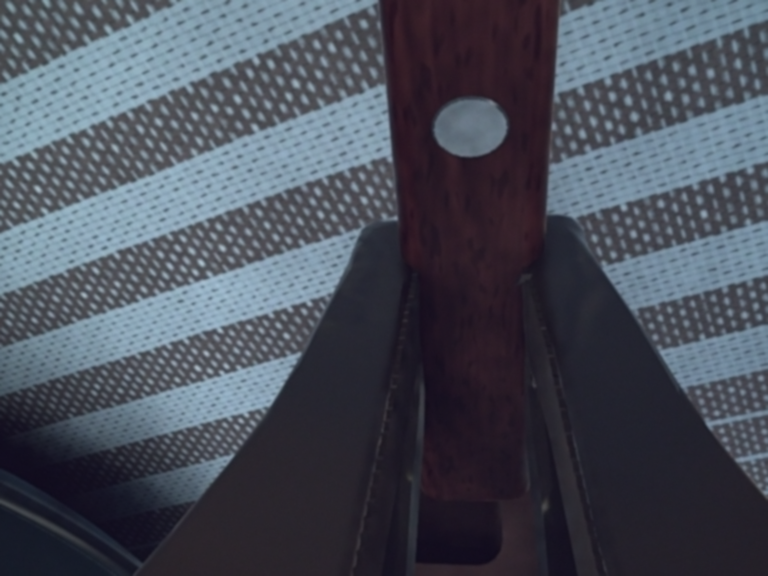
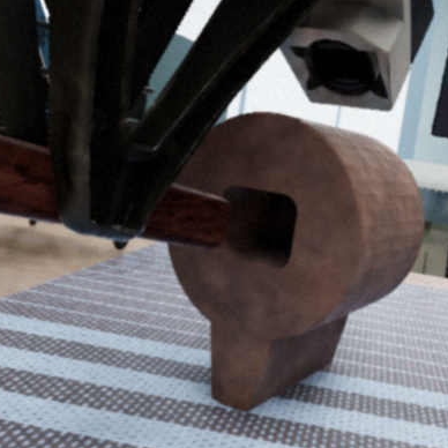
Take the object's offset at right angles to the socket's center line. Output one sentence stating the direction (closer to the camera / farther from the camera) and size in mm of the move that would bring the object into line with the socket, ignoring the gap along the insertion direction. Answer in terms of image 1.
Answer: Move it 0.8 mm farther from the camera.

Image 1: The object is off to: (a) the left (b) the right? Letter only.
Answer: b

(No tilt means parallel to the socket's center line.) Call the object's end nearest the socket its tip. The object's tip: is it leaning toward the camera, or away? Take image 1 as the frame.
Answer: away

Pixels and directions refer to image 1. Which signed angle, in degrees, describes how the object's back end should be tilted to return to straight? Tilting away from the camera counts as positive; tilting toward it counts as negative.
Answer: +10°
